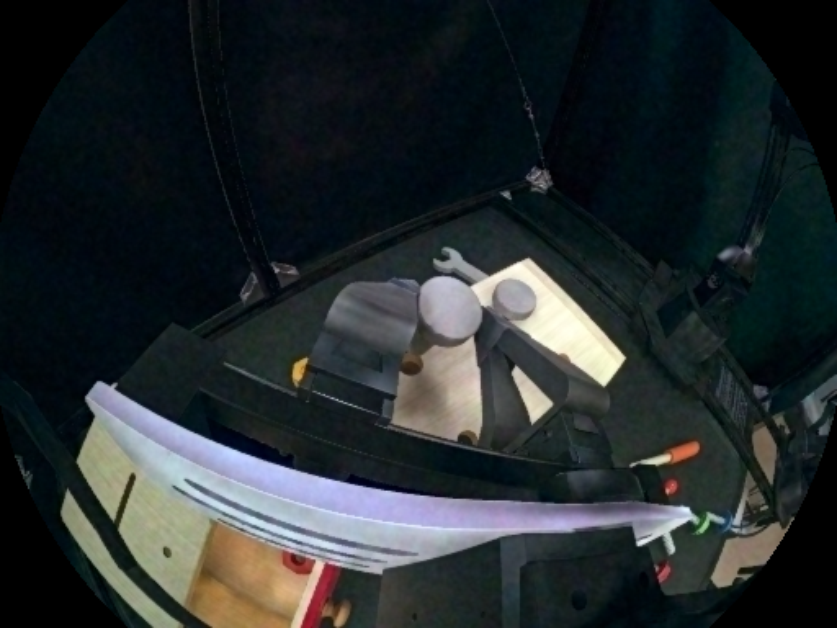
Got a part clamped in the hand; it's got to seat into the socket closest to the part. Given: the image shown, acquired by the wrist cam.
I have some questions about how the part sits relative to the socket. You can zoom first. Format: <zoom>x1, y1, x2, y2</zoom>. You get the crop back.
<zoom>340, 230, 510, 400</zoom>
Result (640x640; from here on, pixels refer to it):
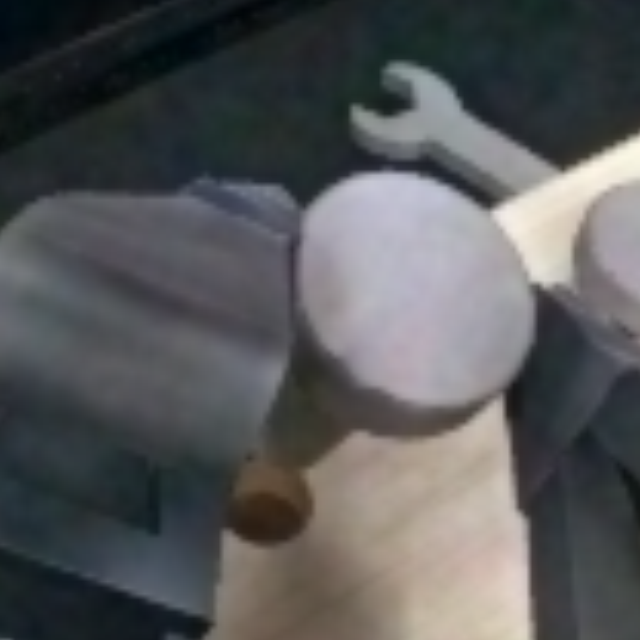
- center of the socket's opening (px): [265, 501]
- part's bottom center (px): [287, 431]
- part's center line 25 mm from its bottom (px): [338, 374]
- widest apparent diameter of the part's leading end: 87 px
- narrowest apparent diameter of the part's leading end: 78 px
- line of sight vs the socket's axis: 26°
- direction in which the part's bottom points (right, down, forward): [-0.30, 0.42, 0.85]
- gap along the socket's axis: 6.2 mm
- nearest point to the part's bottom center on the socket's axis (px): [268, 484]
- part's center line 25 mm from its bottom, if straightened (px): [304, 347]
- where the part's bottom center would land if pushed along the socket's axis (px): [283, 449]
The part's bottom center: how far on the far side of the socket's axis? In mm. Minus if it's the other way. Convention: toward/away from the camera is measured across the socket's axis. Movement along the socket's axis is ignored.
+10.4
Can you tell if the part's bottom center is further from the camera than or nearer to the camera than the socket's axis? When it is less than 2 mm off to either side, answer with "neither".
further
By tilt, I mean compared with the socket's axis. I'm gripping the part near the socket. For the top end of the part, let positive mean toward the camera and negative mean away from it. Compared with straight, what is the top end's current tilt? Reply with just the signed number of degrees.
7
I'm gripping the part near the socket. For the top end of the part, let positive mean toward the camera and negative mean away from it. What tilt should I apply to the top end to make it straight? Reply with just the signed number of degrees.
-7
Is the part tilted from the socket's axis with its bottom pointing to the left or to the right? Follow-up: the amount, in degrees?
left, 13°
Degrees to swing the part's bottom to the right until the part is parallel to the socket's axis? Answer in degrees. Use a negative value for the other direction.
+13
